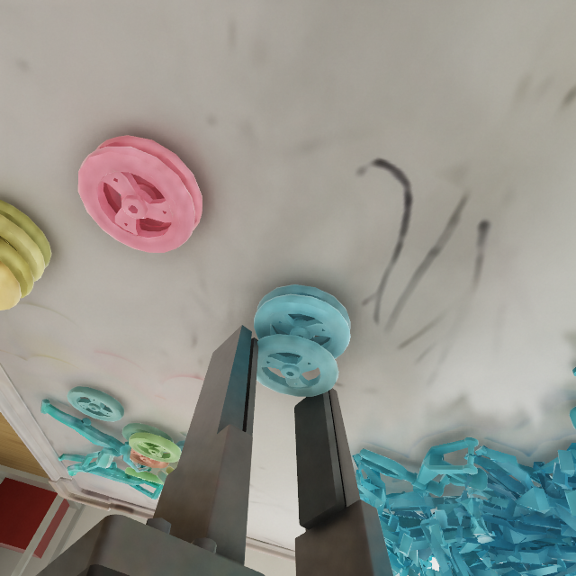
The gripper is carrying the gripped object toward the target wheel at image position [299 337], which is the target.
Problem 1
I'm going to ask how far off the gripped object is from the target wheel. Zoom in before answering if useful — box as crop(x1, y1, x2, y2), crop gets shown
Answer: crop(250, 250, 420, 420)
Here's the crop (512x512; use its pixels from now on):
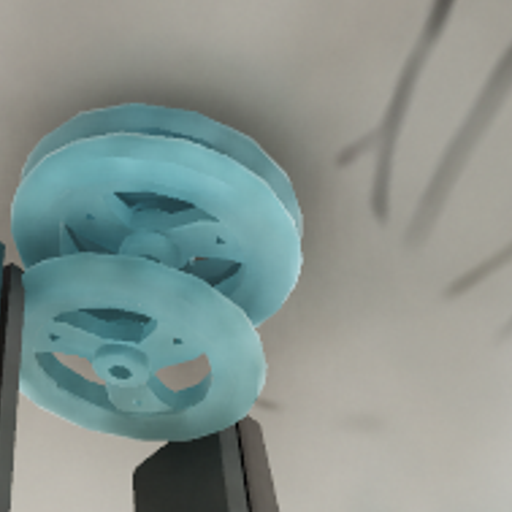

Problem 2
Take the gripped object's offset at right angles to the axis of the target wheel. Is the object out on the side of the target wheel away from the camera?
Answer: Yes
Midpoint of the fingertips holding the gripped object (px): [80, 374]
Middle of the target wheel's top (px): [149, 263]
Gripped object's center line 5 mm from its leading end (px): [120, 372]
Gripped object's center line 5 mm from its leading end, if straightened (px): [120, 372]

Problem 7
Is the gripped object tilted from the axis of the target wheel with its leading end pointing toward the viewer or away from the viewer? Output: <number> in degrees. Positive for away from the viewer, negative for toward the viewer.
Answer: 0.6
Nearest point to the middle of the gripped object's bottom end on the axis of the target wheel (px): [147, 268]

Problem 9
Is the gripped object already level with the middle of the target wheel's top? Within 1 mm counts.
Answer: Yes
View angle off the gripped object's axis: 55.5°
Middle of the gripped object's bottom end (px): [129, 334]
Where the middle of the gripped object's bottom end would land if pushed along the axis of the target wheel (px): [130, 329]
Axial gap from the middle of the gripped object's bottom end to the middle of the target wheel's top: 0.7 mm
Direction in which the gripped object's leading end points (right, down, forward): [0.20, -0.69, 0.70]
